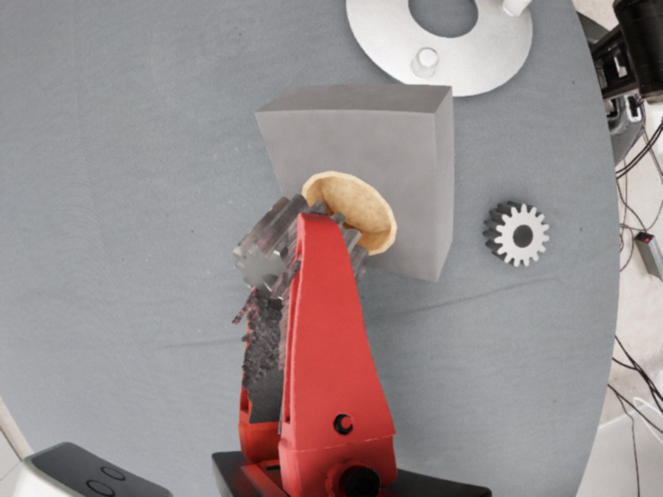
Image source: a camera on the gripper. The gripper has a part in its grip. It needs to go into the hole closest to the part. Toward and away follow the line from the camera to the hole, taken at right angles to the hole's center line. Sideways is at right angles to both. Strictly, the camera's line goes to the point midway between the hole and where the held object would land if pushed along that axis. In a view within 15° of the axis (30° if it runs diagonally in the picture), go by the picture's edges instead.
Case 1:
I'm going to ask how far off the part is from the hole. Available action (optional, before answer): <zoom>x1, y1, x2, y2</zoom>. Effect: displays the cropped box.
<zoom>200, 40, 470, 310</zoom>
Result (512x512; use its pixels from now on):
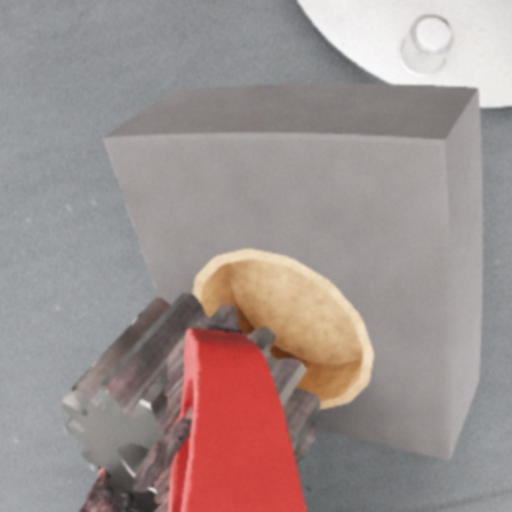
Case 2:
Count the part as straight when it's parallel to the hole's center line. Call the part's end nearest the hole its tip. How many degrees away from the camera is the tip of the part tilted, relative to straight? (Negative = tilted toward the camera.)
-2°
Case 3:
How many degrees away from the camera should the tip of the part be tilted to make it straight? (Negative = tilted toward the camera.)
2°
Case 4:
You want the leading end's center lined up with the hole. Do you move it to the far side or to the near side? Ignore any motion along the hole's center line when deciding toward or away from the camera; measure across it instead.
Far side
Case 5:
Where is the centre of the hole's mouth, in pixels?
[278, 335]
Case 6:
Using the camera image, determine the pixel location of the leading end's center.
[225, 377]
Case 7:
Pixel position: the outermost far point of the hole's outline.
[245, 378]
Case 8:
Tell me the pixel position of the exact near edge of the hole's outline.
[318, 282]
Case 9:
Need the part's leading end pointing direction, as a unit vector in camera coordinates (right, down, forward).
[0.49, -0.68, 0.54]
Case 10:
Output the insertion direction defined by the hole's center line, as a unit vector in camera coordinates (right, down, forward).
[0.47, -0.67, 0.57]
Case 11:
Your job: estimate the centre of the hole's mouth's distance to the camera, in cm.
15.8 cm
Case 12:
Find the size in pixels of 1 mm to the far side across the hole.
2.7
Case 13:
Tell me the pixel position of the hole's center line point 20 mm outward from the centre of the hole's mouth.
[238, 390]
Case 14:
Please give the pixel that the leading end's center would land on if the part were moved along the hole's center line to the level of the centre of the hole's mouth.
[289, 293]
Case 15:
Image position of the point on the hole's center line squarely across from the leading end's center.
[218, 418]
